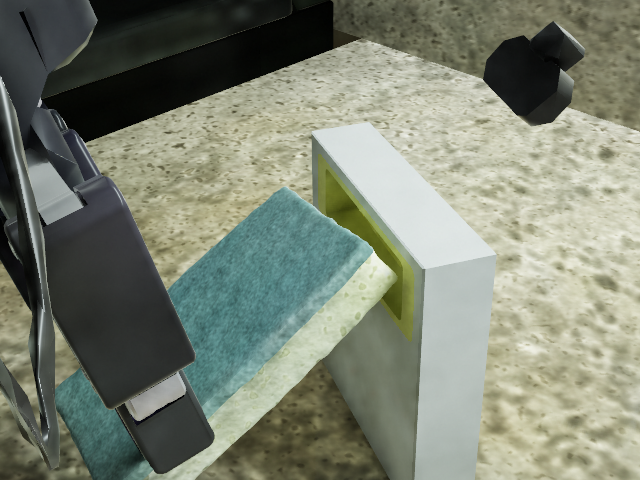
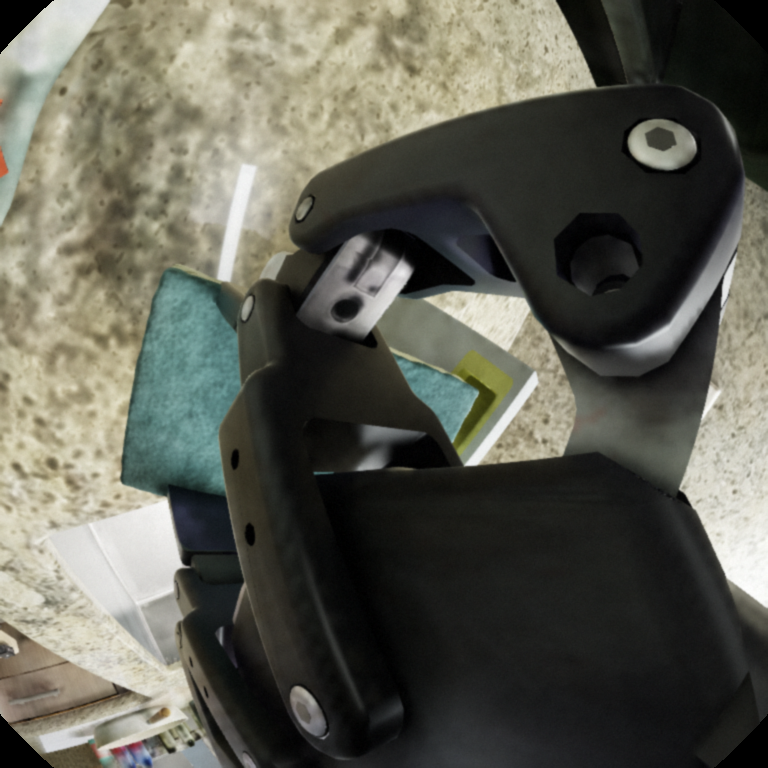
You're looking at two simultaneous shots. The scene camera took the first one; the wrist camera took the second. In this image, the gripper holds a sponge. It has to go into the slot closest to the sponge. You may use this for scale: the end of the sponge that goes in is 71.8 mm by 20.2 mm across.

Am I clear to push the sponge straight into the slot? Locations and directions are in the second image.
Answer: No. Swing the sponge's tail end 7.3° down in the image and 31.8° closer to the camera, pivoting on its leading end. Roll it 8.1° clockwise, as seen from its tail end. Move the sponge 5.5 mm up in the image and 5.3 mm farther from the camera. Then guide it straight in.

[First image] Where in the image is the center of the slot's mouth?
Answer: (360, 239)

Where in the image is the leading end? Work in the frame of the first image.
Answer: (339, 227)

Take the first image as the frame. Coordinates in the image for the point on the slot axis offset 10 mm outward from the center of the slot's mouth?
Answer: (334, 244)

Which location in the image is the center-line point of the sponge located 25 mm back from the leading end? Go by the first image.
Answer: (287, 276)

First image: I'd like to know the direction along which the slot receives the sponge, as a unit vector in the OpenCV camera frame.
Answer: [0.94, -0.18, 0.28]

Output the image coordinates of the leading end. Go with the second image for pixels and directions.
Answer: (431, 458)

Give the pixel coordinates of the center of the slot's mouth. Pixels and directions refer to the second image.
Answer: (428, 445)

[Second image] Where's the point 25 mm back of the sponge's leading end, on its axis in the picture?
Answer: (381, 446)

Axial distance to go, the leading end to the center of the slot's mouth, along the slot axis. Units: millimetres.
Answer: 8.5 mm

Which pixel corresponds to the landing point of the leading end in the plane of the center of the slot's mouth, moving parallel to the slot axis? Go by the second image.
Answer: (438, 458)

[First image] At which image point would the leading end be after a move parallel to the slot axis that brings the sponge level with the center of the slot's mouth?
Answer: (362, 223)

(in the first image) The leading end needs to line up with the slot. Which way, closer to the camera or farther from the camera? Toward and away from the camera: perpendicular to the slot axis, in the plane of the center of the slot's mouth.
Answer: farther

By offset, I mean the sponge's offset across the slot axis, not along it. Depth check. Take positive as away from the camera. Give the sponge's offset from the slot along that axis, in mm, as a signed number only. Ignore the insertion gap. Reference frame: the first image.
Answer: -5.2
